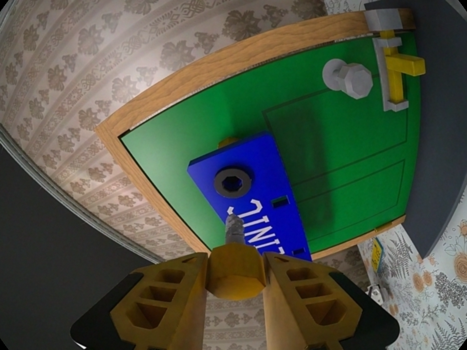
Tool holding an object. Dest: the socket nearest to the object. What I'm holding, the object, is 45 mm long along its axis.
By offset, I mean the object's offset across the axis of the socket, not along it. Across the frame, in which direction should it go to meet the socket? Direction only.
left

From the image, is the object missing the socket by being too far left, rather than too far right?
No

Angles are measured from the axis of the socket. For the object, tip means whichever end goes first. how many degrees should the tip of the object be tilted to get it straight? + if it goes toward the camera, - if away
+5°

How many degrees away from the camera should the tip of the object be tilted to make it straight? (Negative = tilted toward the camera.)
-5°

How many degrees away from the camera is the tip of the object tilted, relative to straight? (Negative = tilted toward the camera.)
5°

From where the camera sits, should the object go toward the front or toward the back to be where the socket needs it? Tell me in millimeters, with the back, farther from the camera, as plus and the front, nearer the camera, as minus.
-8.2 mm

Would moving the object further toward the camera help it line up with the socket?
Yes

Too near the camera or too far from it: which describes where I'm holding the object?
Too far from it.
